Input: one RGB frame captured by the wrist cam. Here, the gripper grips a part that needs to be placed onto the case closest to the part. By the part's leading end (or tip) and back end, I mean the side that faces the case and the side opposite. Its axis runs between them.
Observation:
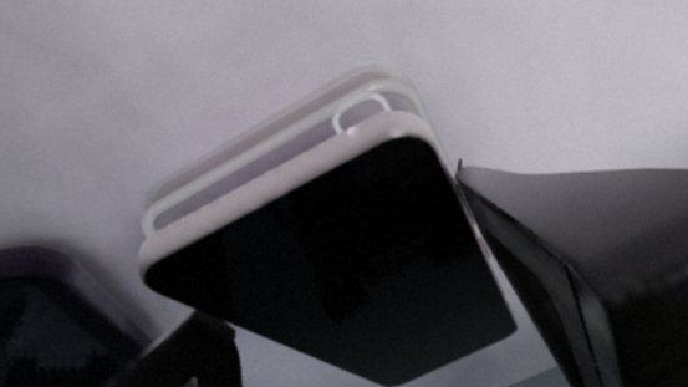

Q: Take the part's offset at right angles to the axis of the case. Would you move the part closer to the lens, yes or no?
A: No

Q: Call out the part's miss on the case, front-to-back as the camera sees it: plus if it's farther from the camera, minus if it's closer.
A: -4 mm

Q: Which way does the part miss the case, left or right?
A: left

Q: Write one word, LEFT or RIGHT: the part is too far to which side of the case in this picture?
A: LEFT
